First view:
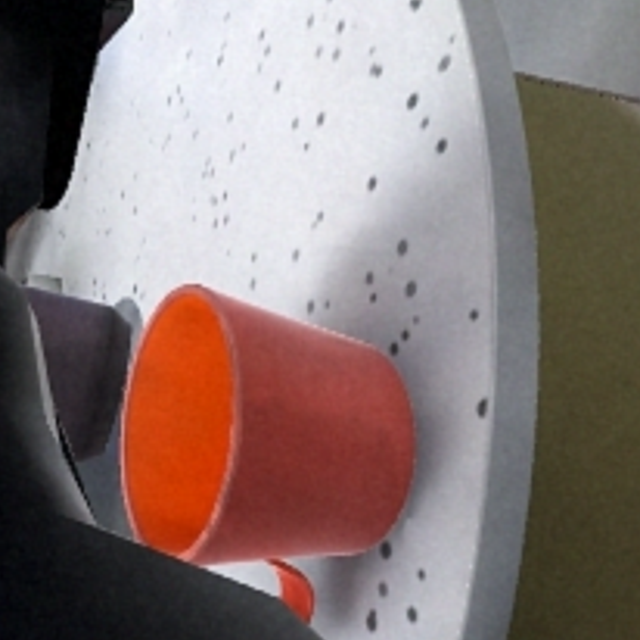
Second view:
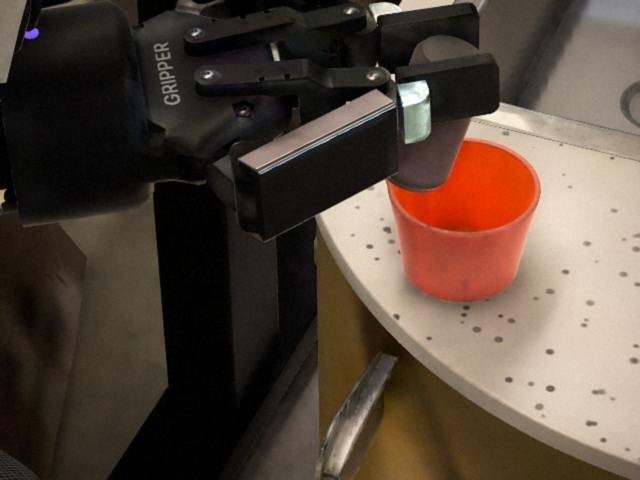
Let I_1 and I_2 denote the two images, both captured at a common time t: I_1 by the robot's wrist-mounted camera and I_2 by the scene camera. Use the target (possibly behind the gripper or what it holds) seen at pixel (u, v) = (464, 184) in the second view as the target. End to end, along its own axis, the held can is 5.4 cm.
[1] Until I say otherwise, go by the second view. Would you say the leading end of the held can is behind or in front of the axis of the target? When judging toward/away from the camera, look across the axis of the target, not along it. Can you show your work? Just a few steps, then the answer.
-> The second view: leading end at (410, 172), target at (464, 184)
The first view: leading end at (115, 389), target at (169, 421)
Let g be the gap along the axis, d the offset away from the second view's camera, and s the offset to the right in the second view
s ≈ -20.3 mm
In the second view it looks 3.6 mm out along the axis: 0.77 g + 0.64 d + 0.01 s = 3.6
In the first view it looks -4.2 mm across the axis (down is positive): 0.78 d - 0.62 s = -4.2
Solving: g = 22.8 mm, d = -21.5 mm
Answer: In front
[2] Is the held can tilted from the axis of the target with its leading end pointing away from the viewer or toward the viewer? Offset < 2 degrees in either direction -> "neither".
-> Toward
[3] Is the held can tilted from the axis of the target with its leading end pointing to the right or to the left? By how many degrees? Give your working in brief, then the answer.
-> Leading end at (410, 172)
50 mm back along its center line: (451, 63)
If it were straight, that would be at (413, 63)
The difference has a component of 37.3 px to the right
At about 2.83 px/mm, that's 37.3 / 2.83 = 13.2 mm
Its rear end leans asin(13.2 / 50) = 15° that way, so its leading end points to the left
Answer: 15 degrees left
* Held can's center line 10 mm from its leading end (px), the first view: (59, 375)
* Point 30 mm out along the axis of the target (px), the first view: (31, 403)
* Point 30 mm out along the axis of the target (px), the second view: (467, 122)
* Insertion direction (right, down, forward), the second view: [0.00, 0.75, 0.66]
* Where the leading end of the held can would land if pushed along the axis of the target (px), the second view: (408, 219)
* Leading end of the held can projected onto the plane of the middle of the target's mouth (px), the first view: (238, 406)
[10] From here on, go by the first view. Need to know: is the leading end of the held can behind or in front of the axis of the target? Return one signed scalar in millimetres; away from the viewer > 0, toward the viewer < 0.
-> -29.1
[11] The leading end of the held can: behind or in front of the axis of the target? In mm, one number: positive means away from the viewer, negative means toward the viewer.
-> -29.1
